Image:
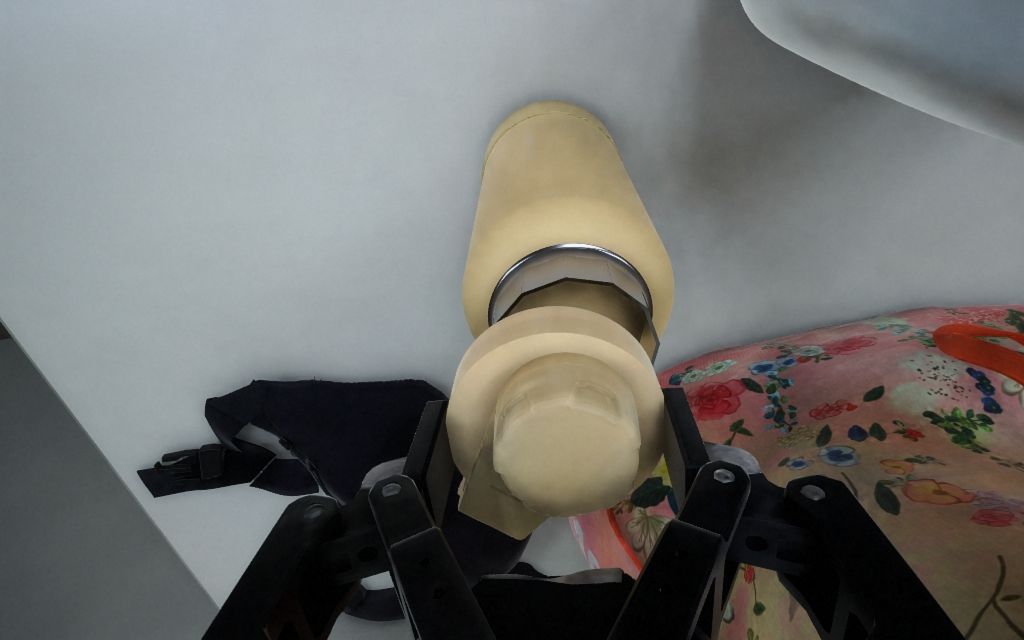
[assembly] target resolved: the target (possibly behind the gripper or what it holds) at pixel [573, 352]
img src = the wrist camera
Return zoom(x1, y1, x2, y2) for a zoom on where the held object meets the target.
zoom(320, 160, 730, 570)
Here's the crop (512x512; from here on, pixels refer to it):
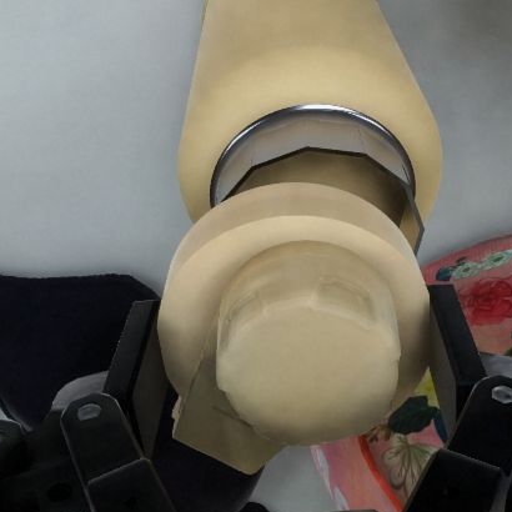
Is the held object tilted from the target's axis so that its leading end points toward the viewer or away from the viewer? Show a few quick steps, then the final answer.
If it were straight, the held object would be seen about 39° from end-on
It's seen about 33° from end-on
Its tail end leans 39 - 33 = 6° toward the viewer, so its leading end points away from the viewer
=> Away
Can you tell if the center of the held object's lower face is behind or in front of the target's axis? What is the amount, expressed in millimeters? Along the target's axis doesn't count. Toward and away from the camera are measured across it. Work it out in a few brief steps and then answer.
Leading end at (292, 297), target at (316, 240)
Gap along the axis ≈ 22.1 mm
Pushed straight on, it lands at (289, 250)
Its miss has a component of 7.8 px away from the viewer
Scale that way ≈ 2.75 px/mm
Offset = 7.8 / 2.75 = 2.8 mm
=> Behind, 2.8 mm
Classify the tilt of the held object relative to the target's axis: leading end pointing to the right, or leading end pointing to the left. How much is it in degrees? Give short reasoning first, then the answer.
Leading end at (292, 297)
30 mm back along its center line: (295, 367)
If it were straight, that would be at (297, 377)
The difference has a component of 0.3 px to the left
At about 4.23 px/mm, that's 0.3 / 4.23 = 0.1 mm
Its tail end leans asin(0.1 / 30) = 0° that way
=> 0 deg
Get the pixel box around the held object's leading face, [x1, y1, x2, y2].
[166, 181, 419, 397]
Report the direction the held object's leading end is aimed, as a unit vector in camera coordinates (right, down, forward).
[0.04, -0.42, 0.91]
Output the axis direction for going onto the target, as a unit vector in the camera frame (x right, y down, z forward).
[0.02, -0.52, 0.85]
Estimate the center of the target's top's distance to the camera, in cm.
21.5 cm
